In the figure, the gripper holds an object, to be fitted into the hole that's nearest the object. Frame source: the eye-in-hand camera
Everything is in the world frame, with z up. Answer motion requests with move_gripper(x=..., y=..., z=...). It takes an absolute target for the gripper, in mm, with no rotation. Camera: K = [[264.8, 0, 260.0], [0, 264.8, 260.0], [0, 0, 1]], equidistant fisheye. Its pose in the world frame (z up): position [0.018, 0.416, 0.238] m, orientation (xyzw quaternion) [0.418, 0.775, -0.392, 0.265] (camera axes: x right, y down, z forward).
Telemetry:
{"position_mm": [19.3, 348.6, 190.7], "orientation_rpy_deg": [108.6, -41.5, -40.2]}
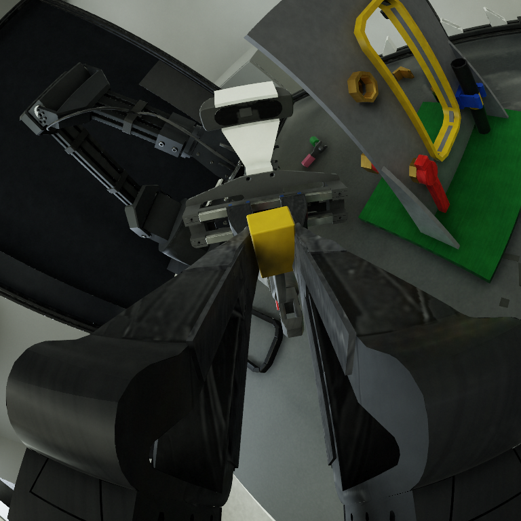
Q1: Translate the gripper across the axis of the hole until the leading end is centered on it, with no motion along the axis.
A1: move_gripper(x=18.5, y=352.2, z=189.4)

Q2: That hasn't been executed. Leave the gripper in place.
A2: move_gripper(x=19.3, y=348.6, z=190.7)
